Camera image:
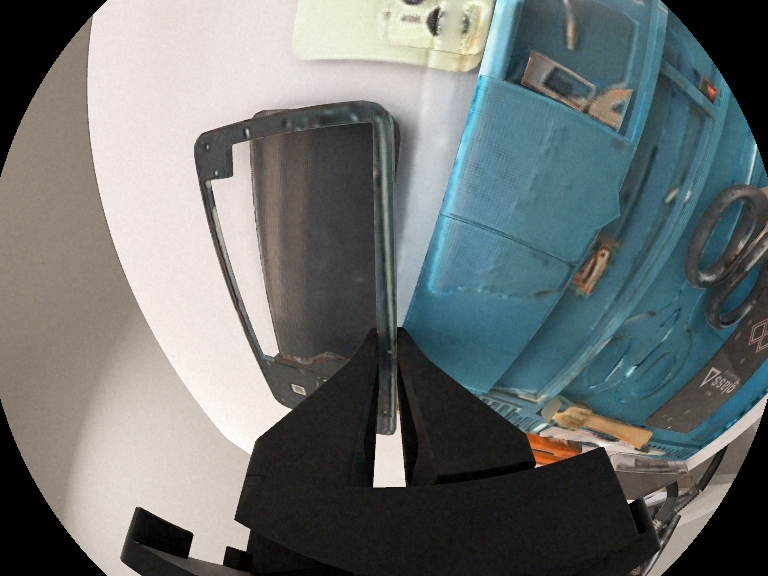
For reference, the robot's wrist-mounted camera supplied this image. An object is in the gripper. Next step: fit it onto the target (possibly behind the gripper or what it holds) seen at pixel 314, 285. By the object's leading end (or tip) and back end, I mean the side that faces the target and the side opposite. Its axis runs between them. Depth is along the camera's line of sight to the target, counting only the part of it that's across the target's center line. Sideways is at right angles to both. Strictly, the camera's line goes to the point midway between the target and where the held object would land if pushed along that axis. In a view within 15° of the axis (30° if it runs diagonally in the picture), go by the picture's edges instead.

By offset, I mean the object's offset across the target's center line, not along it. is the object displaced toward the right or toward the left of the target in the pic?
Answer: toward the right
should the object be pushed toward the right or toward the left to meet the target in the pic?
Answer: toward the left
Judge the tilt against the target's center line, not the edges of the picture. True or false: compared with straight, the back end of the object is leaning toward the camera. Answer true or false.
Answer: true
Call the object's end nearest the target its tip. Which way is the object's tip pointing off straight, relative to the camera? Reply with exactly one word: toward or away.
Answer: away
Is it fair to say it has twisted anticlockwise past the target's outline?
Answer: Yes
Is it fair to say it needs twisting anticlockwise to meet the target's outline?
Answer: No
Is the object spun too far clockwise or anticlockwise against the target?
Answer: anticlockwise
